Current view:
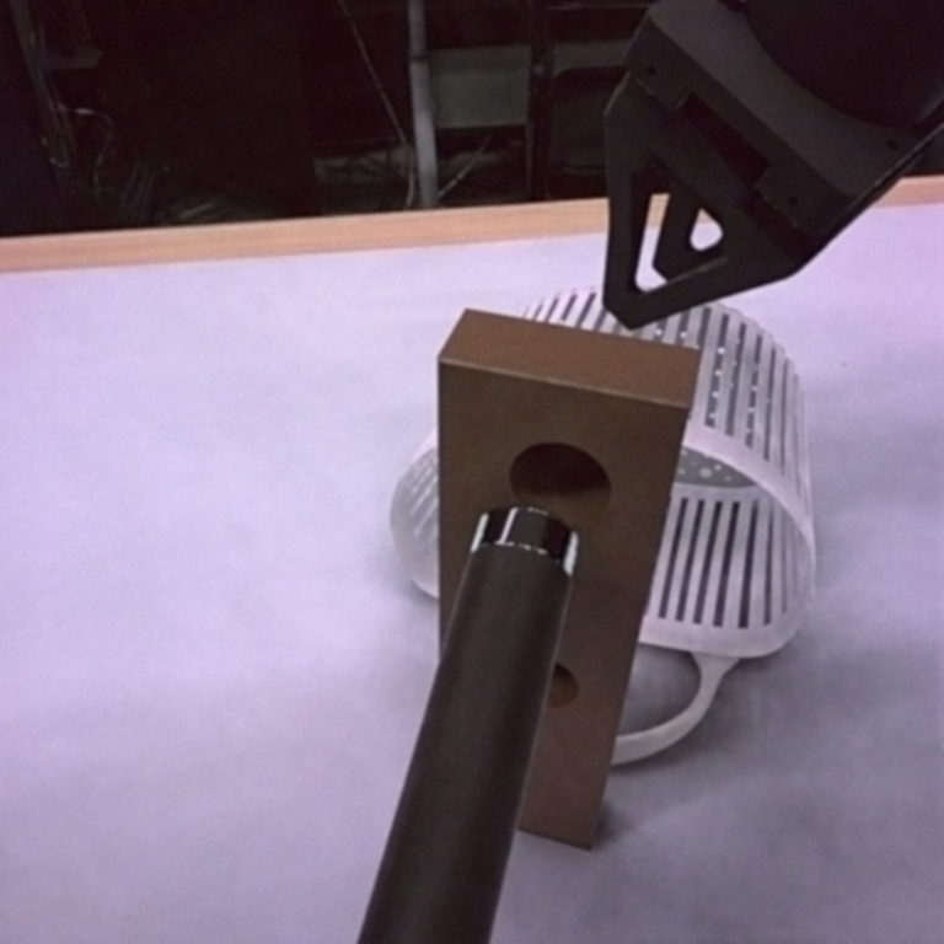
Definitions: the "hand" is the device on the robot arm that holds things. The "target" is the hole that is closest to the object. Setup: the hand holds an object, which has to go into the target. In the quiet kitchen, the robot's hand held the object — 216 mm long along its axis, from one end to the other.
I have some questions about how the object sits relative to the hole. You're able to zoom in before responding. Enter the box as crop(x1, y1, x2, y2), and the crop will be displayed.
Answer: crop(360, 290, 930, 860)
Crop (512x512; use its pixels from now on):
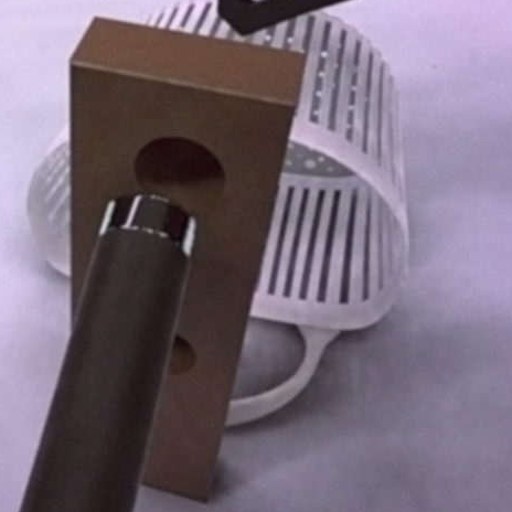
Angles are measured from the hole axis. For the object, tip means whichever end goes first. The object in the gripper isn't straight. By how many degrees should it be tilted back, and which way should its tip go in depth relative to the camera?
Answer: 16°, tip away from the camera
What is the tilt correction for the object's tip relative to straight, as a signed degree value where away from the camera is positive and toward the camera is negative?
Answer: +16°
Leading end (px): (153, 214)
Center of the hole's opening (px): (179, 174)
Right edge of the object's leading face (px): (197, 226)
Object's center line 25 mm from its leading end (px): (123, 326)
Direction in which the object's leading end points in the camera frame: [0.26, -0.82, 0.52]
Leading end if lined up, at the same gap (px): (164, 217)
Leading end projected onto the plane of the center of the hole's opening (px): (168, 171)
